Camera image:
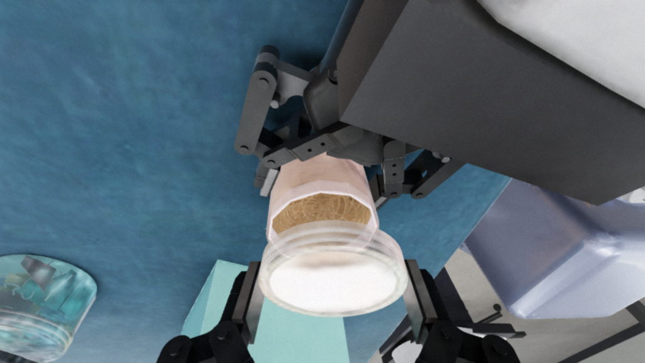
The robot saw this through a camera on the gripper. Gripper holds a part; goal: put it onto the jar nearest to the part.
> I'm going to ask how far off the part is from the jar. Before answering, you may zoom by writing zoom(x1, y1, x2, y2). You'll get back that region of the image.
zoom(190, 110, 410, 330)
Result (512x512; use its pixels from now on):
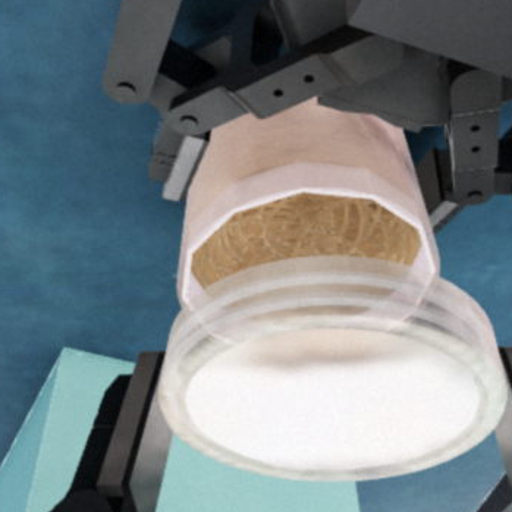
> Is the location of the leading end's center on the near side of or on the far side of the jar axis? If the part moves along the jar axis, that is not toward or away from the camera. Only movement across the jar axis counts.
near side
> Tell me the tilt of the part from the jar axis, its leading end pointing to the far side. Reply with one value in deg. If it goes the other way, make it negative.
-2.4
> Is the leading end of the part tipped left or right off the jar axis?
right
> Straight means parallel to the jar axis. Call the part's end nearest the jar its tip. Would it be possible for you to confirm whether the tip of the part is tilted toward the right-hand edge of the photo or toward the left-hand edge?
It is tilted toward the right-hand edge.
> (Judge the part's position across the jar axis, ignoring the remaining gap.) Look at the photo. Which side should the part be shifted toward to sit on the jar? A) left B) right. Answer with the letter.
A
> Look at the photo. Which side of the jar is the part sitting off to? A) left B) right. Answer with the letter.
B
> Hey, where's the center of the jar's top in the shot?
(306, 284)
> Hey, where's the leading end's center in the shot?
(330, 358)
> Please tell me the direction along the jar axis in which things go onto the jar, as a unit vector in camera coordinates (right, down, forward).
[-0.09, -0.63, 0.77]
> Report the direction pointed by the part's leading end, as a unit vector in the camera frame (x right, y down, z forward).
[0.01, -0.67, 0.74]
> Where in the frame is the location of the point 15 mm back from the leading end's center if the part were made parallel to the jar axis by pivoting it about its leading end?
(338, 413)
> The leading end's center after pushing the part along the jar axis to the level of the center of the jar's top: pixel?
(318, 275)
